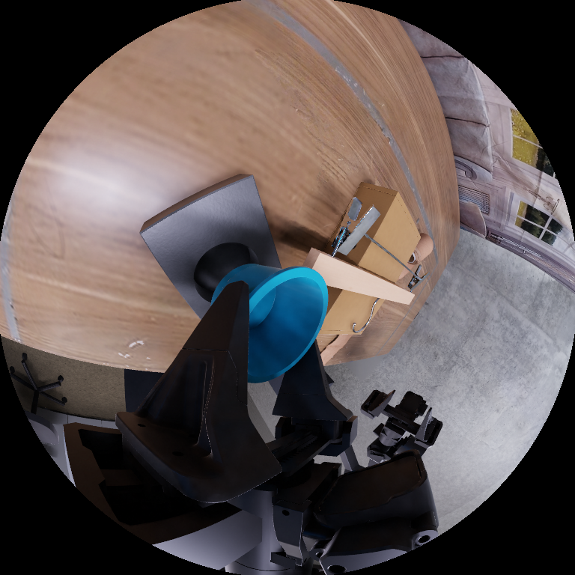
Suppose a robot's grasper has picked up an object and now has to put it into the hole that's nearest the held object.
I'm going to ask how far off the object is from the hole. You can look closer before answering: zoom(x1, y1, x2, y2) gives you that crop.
zoom(130, 180, 330, 380)
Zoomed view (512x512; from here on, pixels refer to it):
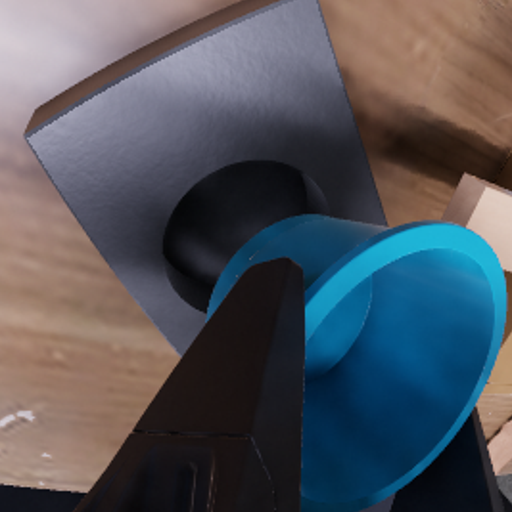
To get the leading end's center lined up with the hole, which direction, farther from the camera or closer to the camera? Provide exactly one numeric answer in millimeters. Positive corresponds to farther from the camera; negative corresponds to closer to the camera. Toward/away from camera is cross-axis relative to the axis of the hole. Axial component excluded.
6.3
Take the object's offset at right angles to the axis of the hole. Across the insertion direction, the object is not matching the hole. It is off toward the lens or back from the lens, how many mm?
Toward the lens, 6.3 mm.
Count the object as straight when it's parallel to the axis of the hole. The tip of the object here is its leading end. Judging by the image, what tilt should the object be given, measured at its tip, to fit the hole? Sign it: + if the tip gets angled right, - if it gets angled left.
13°
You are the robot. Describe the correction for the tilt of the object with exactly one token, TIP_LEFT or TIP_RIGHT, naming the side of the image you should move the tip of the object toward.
TIP_RIGHT
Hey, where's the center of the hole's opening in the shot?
(250, 244)
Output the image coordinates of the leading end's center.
(296, 309)
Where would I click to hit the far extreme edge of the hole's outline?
(286, 302)
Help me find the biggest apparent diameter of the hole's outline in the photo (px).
177 px
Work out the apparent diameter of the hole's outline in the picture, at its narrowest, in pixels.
148 px
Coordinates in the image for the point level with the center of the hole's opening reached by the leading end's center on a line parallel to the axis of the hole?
(245, 229)
